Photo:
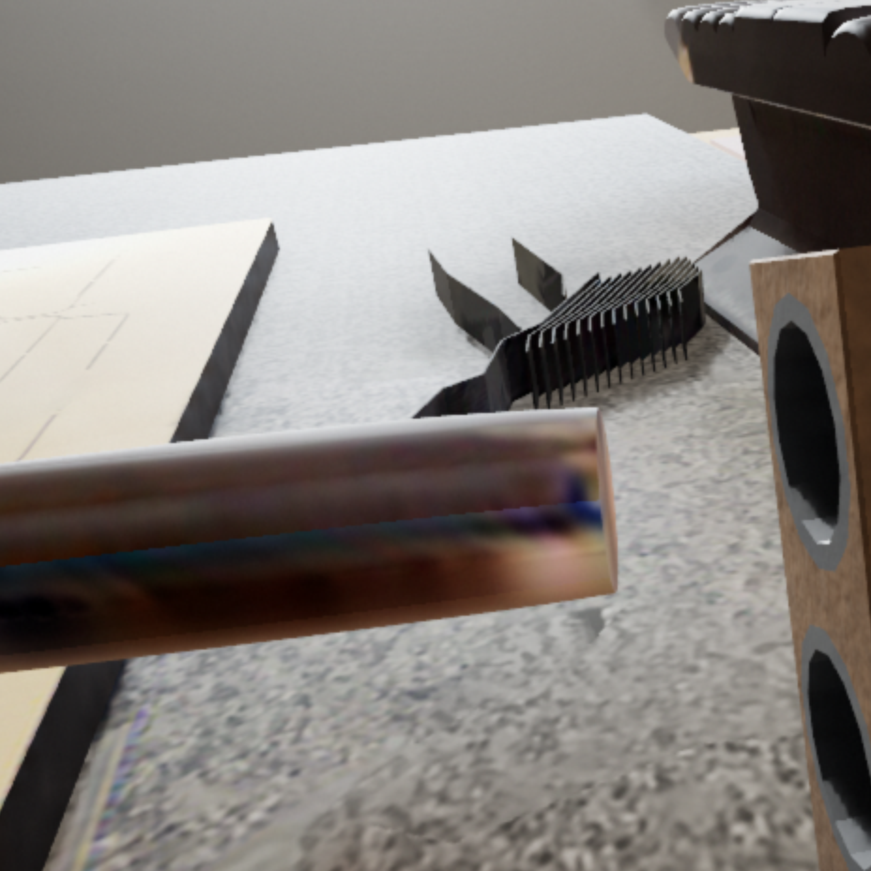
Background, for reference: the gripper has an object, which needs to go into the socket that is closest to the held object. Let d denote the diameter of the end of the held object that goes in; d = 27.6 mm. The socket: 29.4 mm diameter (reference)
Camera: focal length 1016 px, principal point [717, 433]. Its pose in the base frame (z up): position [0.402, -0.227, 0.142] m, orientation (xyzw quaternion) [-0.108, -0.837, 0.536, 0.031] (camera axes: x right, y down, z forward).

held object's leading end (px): [610, 499]
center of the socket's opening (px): [803, 433]
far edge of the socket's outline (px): [778, 439]
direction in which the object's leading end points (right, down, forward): [0.99, -0.10, 0.07]
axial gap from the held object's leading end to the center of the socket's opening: 25.2 mm
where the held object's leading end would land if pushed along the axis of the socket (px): [787, 471]
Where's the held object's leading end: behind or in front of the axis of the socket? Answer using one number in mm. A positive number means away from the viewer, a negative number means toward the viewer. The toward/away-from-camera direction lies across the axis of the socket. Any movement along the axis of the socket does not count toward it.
12.3
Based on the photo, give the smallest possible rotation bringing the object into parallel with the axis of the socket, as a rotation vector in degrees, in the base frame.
[0, 0, 6]
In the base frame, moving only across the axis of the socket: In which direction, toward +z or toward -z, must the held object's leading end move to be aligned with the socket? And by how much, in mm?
+z, 9.8 mm
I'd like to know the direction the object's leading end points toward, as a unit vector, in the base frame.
[-0.99, 0.11, 0.00]
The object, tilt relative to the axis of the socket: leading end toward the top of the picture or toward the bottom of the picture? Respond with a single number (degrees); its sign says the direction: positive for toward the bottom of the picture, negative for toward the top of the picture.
3
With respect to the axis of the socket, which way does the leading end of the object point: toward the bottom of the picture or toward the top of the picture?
down
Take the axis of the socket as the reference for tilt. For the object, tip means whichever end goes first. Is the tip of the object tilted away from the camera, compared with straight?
No
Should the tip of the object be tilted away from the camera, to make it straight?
Yes
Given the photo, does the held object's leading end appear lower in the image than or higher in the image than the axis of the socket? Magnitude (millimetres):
lower, 4.7 mm
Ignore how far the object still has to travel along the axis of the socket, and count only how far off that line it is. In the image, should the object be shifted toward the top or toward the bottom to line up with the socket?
Toward the top
